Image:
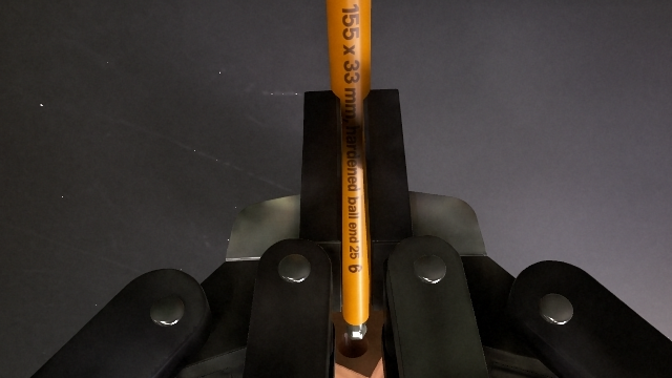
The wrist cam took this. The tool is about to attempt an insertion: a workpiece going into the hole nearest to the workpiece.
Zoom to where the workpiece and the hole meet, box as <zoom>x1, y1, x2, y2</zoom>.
<zoom>260, 238, 400, 378</zoom>
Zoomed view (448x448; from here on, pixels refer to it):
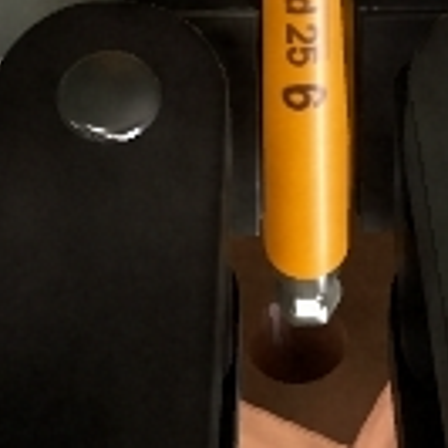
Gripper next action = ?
Tilt the workpiece's rear end 8° to the far side, pivoting on its leading end. Move the workpiece 1.3 mm left and 7.7 mm to the far side. Then push it straight in.
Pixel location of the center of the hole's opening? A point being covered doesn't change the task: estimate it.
(296, 340)
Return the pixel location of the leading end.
(307, 302)
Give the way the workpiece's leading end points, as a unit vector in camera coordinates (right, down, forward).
[0.03, 0.63, 0.78]
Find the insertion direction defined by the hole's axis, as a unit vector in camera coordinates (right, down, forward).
[0.04, 0.74, 0.68]
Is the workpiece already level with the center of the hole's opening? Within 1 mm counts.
no
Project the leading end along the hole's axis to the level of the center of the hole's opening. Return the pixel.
(311, 404)
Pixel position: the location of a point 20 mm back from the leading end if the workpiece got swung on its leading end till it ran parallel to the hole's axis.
(302, 169)
